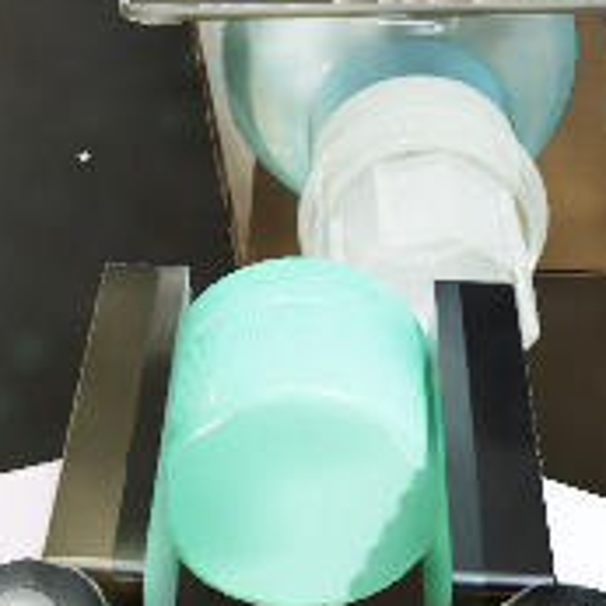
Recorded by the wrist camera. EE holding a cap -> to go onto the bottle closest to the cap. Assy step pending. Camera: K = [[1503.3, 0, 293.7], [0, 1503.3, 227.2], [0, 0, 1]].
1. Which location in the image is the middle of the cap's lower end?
[300, 366]

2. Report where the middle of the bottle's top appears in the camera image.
[436, 315]

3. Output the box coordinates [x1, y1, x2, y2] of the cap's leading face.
[170, 257, 430, 467]

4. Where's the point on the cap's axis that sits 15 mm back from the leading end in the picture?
[299, 471]

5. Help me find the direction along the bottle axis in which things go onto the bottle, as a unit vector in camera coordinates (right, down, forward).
[0.01, -0.46, 0.89]

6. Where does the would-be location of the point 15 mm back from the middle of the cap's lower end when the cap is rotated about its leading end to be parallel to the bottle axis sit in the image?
[299, 462]

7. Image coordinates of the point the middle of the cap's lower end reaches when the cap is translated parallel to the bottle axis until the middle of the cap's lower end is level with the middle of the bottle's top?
[300, 341]

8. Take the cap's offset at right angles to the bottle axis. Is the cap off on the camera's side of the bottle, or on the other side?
the other side

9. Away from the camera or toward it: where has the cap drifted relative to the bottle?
Away from it

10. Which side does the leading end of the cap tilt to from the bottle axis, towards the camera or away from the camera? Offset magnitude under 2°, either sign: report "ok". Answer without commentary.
Towards

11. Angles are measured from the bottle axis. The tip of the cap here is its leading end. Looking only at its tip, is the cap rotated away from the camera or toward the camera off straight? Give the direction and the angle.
Toward the camera, 4°
